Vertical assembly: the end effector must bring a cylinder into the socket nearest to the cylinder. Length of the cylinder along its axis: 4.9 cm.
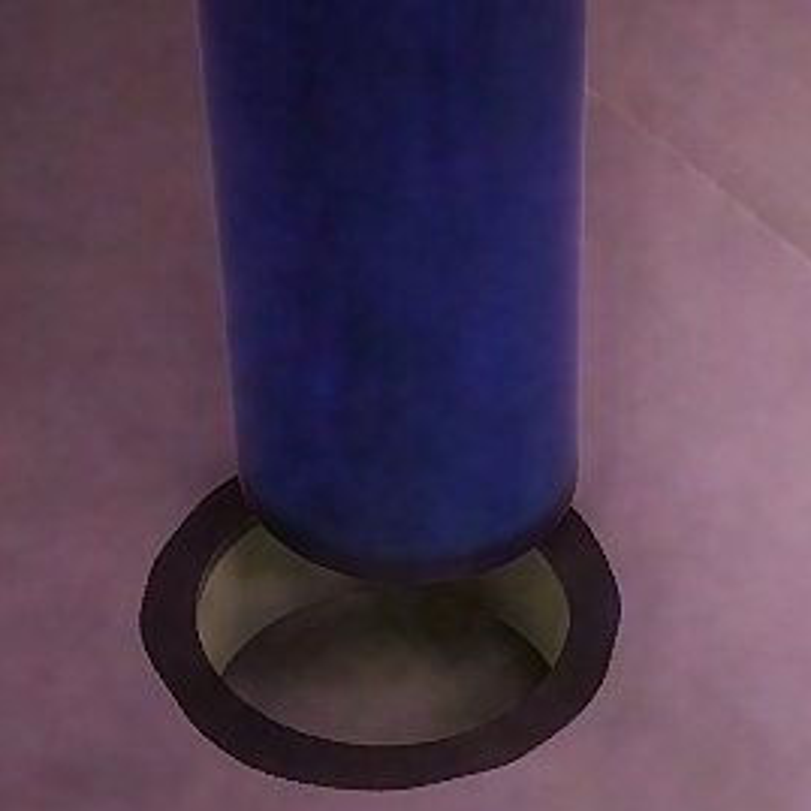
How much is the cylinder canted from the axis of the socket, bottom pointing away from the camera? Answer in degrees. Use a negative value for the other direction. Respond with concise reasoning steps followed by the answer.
If it were straight, the cylinder would be seen about 45° from end-on
It's seen about 45° from end-on
Its tail end leans 45 - 45 = 0°
Answer: 0
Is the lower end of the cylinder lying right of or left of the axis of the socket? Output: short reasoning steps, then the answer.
Bottom at x=409, y=470, socket at x=384, y=606
Gap along the axis ≈ 0.2 mm
Pushed straight in, it lands at x=409, y=472
Its miss has a component of 30.3 px right
Scale that way ≈ 21.44 px/mm
Offset = 30.3 / 21.44 = 1.4 mm
Answer: right
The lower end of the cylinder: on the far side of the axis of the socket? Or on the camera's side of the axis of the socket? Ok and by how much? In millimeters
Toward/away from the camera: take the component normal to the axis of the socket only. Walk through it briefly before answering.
Bottom at x=409, y=470, socket at x=384, y=606
Gap along the axis ≈ 0.2 mm
Pushed straight in, it lands at x=409, y=472
Its miss has a component of 133.5 px away from the camera
Scale that way ≈ 15.2 px/mm
Offset = 133.5 / 15.2 = 8.8 mm
Answer: 8.8 mm to the far side
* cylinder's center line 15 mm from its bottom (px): x=400, y=229
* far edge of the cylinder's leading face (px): x=404, y=355
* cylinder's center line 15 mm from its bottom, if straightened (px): x=401, y=230
